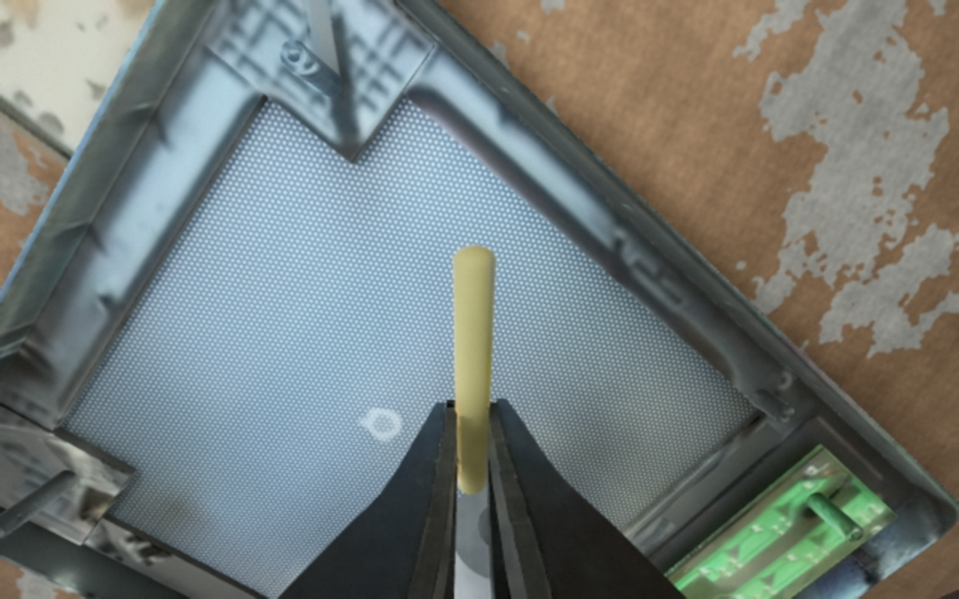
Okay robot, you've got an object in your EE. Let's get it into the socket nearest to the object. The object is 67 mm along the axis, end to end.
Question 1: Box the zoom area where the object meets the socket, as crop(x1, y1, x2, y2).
crop(370, 379, 590, 599)
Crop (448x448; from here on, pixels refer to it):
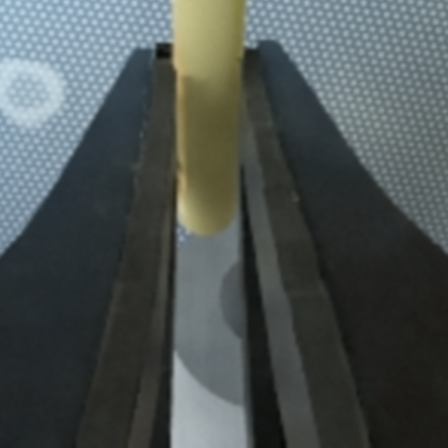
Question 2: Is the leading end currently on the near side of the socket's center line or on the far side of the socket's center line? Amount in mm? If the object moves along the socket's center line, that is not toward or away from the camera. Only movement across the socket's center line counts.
1.3 mm to the near side
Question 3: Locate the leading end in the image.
[206, 217]
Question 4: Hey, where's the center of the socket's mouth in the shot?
[262, 298]
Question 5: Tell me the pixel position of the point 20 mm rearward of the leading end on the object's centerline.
[207, 108]
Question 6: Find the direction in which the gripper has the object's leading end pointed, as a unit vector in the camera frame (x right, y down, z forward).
[-0.02, 0.88, 0.48]
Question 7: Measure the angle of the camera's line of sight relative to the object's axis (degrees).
35
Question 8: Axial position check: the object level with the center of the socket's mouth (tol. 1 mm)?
No
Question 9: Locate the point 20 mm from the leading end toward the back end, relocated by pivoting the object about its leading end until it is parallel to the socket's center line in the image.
[207, 110]
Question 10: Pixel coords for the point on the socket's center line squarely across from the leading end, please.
[269, 212]
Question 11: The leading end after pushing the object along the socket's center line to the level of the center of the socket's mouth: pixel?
[204, 303]
